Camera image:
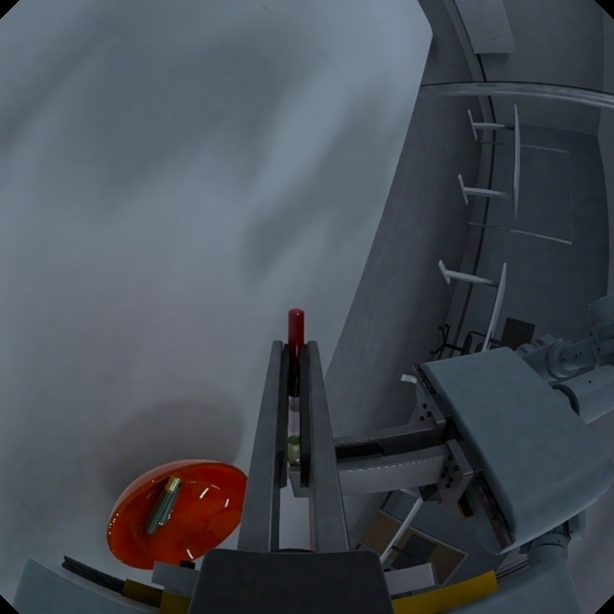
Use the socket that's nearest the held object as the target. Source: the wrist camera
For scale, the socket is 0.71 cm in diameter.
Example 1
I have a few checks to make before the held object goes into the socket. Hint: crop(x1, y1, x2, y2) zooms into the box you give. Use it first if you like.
crop(250, 370, 350, 470)
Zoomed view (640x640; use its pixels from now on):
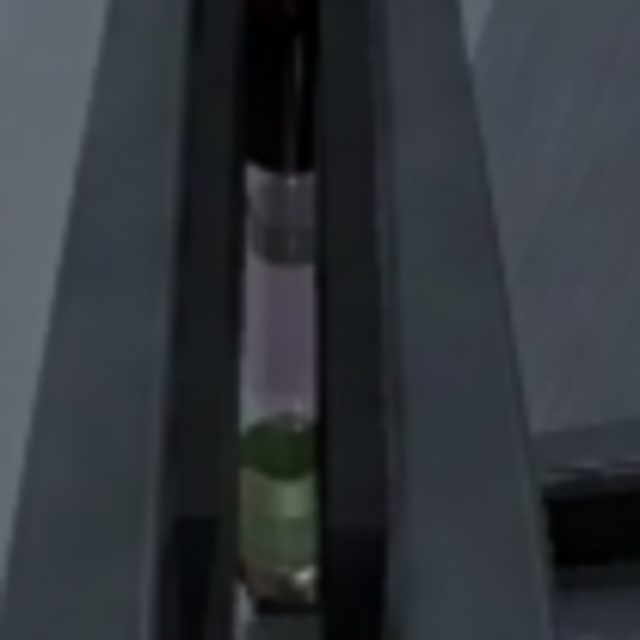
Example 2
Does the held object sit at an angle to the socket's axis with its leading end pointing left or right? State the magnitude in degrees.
Left, 5 deg
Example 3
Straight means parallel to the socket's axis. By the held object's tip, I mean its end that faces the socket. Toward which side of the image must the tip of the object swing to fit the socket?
Right
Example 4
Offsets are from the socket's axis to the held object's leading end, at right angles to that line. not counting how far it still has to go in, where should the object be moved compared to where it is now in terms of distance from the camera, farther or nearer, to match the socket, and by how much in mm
nearer, 2.1 mm
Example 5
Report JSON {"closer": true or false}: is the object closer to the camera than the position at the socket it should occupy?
{"closer": false}
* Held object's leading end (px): (290,404)
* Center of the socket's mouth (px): (283,446)
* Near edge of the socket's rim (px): (288,479)
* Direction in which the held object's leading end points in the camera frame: [-0.02, 0.91, 0.41]
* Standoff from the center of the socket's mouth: 2.8 mm
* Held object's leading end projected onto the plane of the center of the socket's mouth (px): (293,426)
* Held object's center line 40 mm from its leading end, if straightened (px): (239,20)
